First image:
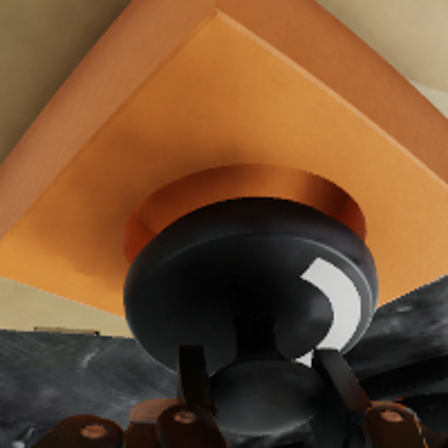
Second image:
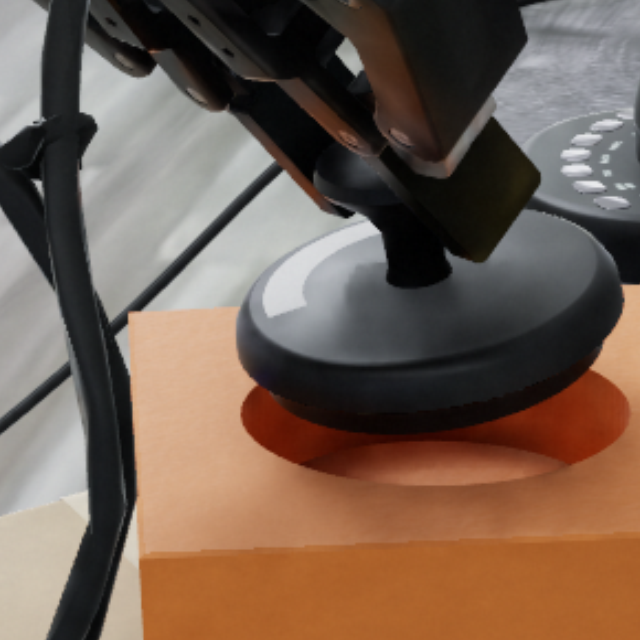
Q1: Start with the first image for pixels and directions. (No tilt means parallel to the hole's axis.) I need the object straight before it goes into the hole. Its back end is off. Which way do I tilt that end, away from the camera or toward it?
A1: Away from the camera.
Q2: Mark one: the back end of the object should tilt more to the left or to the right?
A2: left
